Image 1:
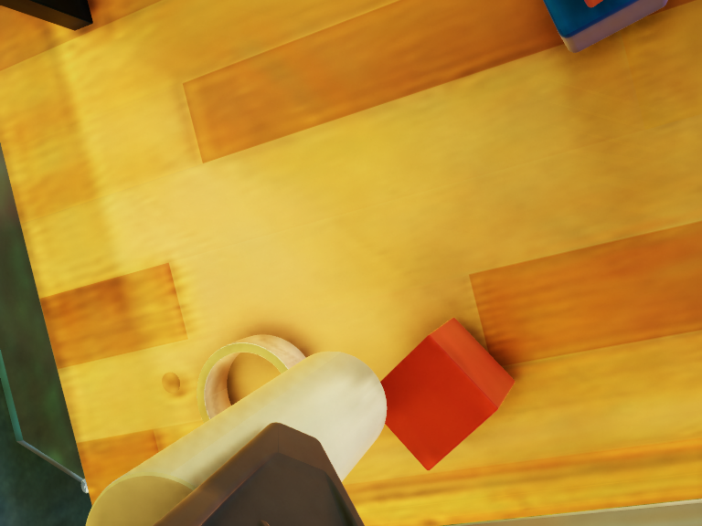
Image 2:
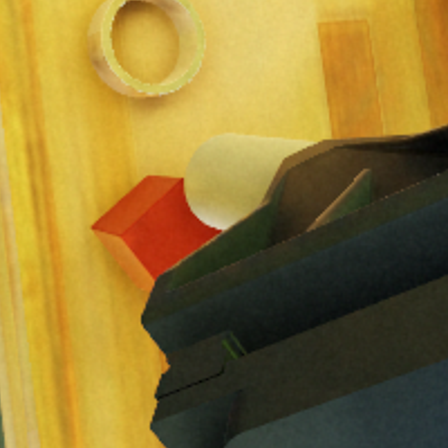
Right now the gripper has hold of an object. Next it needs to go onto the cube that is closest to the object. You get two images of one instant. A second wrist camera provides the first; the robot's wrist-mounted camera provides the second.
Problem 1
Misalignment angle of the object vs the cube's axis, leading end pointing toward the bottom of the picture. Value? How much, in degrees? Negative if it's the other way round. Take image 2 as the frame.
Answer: -4
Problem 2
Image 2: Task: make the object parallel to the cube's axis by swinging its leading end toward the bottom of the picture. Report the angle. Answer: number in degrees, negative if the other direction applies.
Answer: 4
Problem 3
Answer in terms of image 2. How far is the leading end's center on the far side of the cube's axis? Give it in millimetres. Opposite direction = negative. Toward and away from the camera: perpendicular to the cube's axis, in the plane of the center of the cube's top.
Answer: 2.8
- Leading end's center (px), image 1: (335, 403)
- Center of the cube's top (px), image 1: (427, 404)
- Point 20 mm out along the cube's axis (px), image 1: (407, 424)
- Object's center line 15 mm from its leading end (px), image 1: (316, 419)
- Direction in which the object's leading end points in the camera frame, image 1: [0.29, -0.11, 0.95]
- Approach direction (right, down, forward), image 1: [0.36, -0.09, 0.93]
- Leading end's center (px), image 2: (225, 180)
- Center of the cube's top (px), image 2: (178, 239)
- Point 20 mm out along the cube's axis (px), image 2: (207, 245)
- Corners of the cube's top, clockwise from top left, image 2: (119, 236), (184, 176), (232, 241), (173, 304)
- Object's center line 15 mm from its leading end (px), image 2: (249, 185)
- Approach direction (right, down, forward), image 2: [-0.55, 0.11, 0.83]
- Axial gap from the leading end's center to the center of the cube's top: 20.6 mm
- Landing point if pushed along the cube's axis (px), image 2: (196, 178)
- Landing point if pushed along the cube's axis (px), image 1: (362, 384)
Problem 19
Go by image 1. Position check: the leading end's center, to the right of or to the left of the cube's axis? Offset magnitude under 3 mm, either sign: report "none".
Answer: Left
